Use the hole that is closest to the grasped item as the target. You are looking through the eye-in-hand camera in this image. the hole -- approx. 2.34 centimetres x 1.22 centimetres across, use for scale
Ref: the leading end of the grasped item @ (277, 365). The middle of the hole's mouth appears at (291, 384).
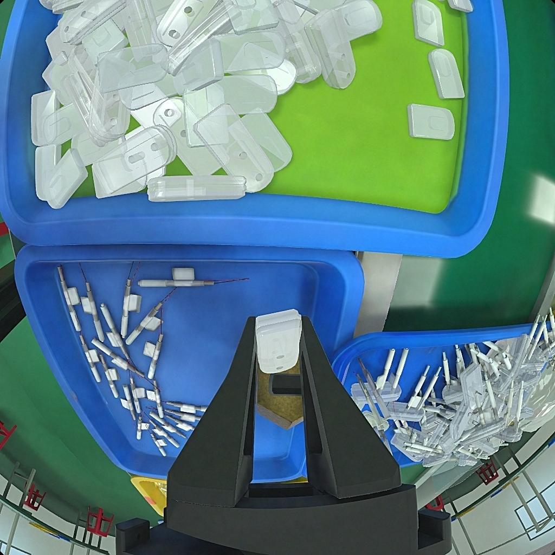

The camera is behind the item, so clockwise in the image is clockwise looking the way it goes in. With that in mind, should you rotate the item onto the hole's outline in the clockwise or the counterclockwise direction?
Rotate it in the clockwise direction.
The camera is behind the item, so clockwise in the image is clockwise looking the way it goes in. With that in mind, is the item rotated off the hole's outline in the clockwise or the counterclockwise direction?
It's rotated off in the counterclockwise direction.
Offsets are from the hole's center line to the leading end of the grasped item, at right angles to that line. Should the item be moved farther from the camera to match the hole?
No
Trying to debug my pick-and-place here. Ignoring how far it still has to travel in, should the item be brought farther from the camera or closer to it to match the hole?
Closer
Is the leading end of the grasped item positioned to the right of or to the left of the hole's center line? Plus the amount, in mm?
11.4 mm left
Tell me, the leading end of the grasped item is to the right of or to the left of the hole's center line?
Left
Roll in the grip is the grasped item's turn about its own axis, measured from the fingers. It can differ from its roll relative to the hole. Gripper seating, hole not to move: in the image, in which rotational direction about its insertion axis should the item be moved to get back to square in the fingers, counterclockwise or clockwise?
Clockwise
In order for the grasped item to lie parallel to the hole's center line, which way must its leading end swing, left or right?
Left
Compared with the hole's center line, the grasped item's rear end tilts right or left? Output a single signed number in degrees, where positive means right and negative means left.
-4
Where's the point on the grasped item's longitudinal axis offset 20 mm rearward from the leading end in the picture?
(277, 350)
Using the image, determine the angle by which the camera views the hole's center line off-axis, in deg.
19
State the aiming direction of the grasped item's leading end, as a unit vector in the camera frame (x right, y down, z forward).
[-0.01, 0.67, 0.74]
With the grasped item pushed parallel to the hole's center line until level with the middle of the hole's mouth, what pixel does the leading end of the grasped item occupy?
(276, 370)
